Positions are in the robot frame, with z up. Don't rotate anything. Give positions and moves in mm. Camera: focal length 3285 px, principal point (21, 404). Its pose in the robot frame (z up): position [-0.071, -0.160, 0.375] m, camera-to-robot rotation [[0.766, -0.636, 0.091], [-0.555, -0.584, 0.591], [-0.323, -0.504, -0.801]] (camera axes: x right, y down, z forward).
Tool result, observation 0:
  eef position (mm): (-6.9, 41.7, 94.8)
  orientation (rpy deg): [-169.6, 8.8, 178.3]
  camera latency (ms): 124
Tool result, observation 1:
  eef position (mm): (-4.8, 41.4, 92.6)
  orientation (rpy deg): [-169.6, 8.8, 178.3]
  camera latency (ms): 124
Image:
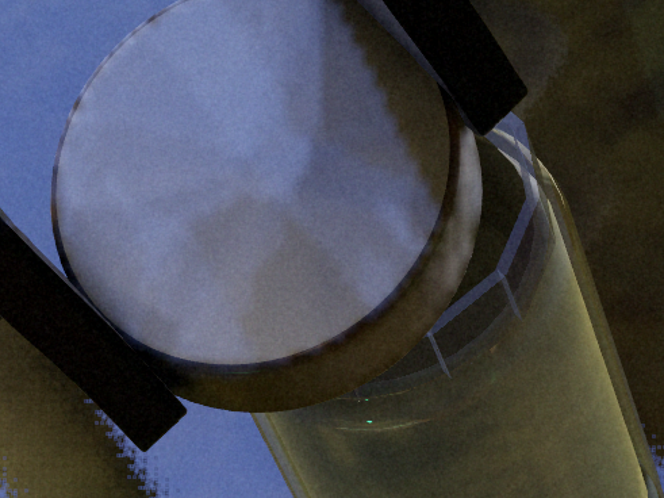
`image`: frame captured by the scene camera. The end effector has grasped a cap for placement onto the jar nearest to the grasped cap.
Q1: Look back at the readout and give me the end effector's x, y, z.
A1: (-4.8, 41.4, 92.6)
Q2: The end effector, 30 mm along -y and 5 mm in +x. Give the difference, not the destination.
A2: (5.0, -30.0, 0.0)
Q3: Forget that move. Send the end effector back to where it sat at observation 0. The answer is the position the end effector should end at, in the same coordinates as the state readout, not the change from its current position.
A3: (-6.9, 41.7, 94.8)
